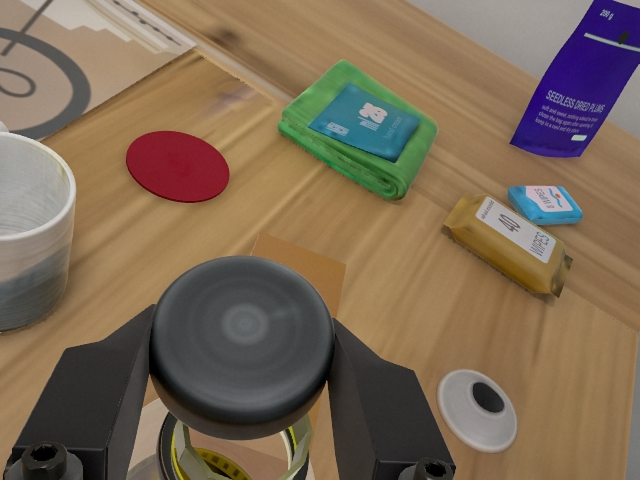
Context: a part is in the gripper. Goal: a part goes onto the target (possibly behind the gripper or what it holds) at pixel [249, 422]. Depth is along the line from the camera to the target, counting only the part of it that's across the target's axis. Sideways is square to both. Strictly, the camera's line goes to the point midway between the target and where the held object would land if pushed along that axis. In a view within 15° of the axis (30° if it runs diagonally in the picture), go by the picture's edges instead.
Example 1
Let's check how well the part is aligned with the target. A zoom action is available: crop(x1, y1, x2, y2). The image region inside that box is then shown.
crop(10, 110, 380, 480)
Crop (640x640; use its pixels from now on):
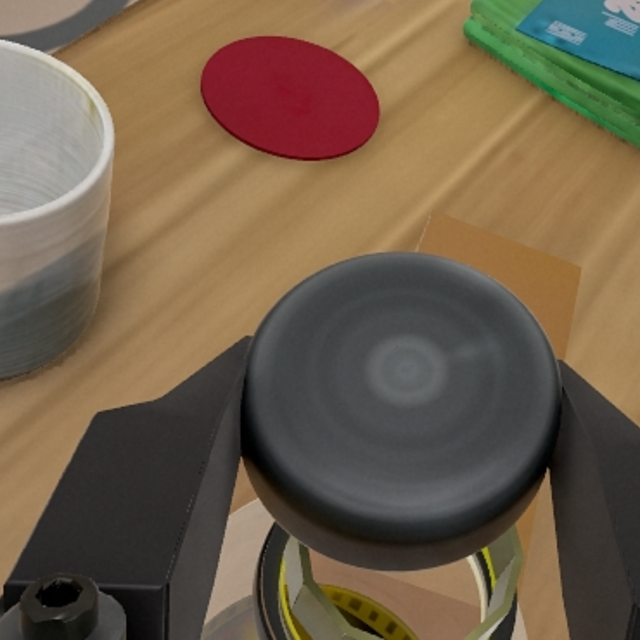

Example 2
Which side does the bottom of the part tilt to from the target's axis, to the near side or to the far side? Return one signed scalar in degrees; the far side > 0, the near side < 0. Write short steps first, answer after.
Bottom at [399, 420]
10 mm back along its center line: [405, 383]
If it were straight, that would be at [420, 378]
The difference has a component of 10.5 px to the near side
At about 6.47 px/mm, that's 10.5 / 6.47 = 1.6 mm
Its top leans asin(1.6 / 10) = 9° that way, so its bottom points to the far side
=> +9

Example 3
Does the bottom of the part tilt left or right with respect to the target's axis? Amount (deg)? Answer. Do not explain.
right, 8°

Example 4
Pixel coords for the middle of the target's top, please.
[413, 540]

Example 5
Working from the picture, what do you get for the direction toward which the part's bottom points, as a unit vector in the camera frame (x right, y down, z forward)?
[-0.17, 0.61, 0.78]

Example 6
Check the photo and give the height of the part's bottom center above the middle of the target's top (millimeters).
27.3 mm

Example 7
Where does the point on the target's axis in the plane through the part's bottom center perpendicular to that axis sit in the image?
[468, 447]

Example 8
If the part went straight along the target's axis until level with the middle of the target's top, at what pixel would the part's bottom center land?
[352, 517]

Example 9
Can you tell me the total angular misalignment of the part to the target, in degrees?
12°
